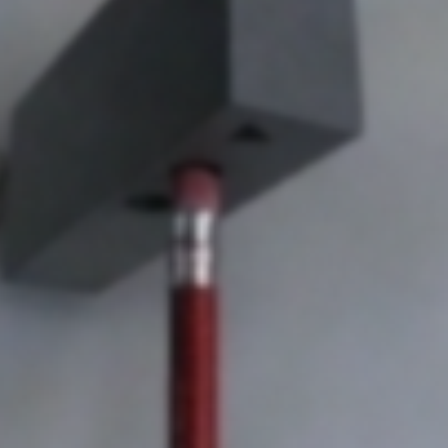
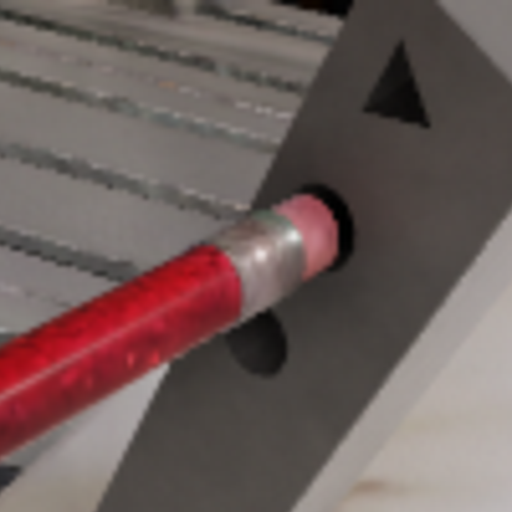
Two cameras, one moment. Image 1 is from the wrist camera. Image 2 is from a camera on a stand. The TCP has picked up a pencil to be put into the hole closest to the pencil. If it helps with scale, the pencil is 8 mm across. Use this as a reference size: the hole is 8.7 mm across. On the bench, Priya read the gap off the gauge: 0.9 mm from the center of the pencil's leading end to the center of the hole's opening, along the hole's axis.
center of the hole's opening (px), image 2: [319, 228]

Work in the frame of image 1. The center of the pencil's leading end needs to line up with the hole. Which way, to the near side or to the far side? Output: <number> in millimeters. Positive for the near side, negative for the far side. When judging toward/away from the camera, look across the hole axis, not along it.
0.0
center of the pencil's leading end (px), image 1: [194, 177]
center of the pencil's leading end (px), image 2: [313, 231]
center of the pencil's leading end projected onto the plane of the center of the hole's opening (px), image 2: [317, 228]

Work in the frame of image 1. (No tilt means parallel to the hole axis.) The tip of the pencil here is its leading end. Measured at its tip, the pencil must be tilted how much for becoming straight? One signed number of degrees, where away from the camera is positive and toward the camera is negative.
-4°

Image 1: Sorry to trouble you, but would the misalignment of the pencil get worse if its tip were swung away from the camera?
Yes
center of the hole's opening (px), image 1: [195, 171]
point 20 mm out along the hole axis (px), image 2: [214, 302]
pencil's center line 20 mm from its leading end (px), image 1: [193, 295]
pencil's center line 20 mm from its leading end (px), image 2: [205, 290]
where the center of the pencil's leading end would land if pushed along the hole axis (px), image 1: [194, 171]
